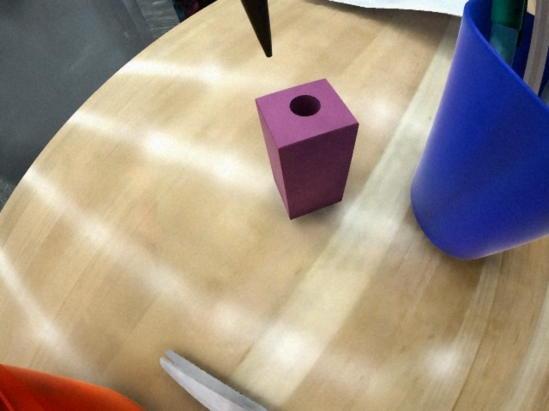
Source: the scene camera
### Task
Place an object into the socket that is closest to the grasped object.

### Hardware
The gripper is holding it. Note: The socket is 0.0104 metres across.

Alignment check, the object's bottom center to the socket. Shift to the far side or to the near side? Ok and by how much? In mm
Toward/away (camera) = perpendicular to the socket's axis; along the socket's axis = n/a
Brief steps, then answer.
Bottom at (269, 55), socket at (305, 105)
Gap along the axis ≈ 25.5 mm
Pushed straight in, it lands at (279, 121)
Its miss has a component of 13.6 px to the near side
Scale that way ≈ 2.16 px/mm
Offset = 13.6 / 2.16 = 6.3 mm
Answer: 6.3 mm to the far side
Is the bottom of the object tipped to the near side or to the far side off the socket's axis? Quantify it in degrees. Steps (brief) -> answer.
If it were straight, the object would be seen about 57° from end-on
It's seen about 52° from end-on
Its back end leans 57 - 52 = 5° to the near side, so its bottom points to the far side
Answer: 5° to the far side
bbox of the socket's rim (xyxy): [289, 95, 320, 116]
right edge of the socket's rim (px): (320, 104)
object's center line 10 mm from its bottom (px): (260, 24)
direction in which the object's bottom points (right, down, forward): [0.17, 0.32, 0.93]
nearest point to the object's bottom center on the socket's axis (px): (301, 40)
